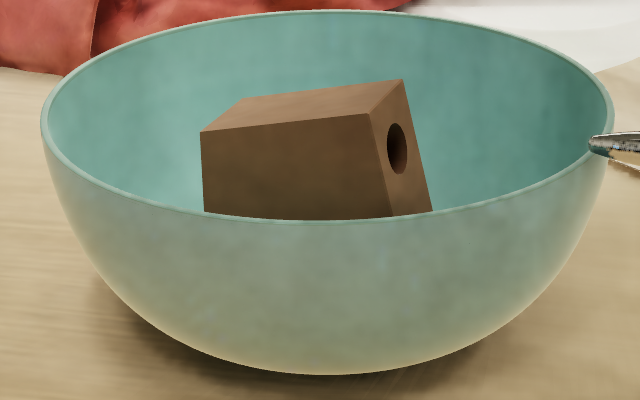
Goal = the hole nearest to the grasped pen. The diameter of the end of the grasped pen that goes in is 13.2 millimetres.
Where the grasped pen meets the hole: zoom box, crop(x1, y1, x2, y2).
crop(300, 0, 640, 340)
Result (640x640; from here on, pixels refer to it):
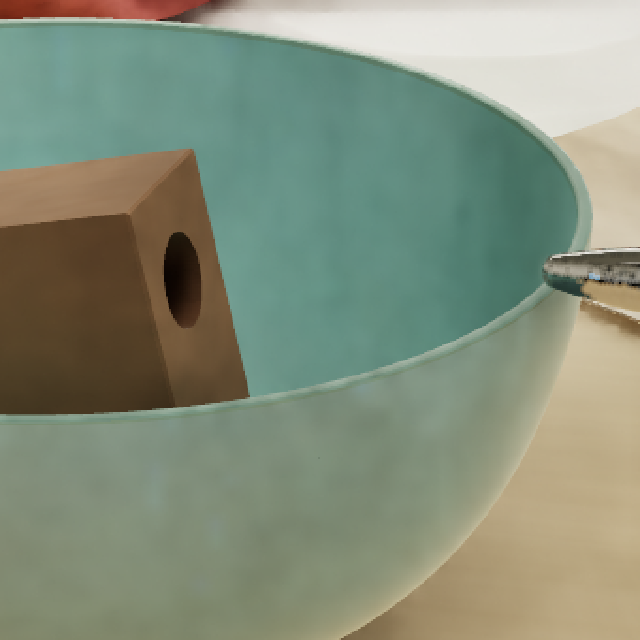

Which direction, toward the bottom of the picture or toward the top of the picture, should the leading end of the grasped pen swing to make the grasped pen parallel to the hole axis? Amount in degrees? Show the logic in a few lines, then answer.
Leading end at (545, 270)
10 mm back along its center line: (615, 276)
If it were straight, that would be at (615, 263)
The difference has a component of 13.3 px toward the bottom of the picture
At about 7.14 px/mm, that's 13.3 / 7.14 = 1.9 mm
Its rear end leans asin(1.9 / 10) = 11° that way, so its leading end points toward the top of the picture
Answer: Down, 11°

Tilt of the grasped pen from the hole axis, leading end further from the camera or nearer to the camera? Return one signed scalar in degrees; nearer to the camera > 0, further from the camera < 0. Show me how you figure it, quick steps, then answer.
If it were straight, the grasped pen would be seen about 76° from end-on
It's seen about 77° from end-on
Its rear end leans 77 - 76 = 1° further from the camera, so its leading end points nearer to the camera
Answer: 1

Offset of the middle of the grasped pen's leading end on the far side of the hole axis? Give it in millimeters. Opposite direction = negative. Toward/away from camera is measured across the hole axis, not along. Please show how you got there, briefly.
Leading end at (545, 270), hole at (183, 280)
Gap along the axis ≈ 53.7 mm
Pushed straight in, it lands at (195, 302)
Its miss has a component of 10.5 px further from the camera
Scale that way ≈ 2.54 px/mm
Offset = 10.5 / 2.54 = 4.1 mm
Answer: 4.1
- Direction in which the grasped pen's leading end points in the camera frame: [-0.91, -0.11, 0.40]
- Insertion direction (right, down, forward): [-0.90, 0.07, 0.44]
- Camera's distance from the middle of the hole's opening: 37.4 cm
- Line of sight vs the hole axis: 67°
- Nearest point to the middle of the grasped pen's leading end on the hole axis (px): (535, 246)
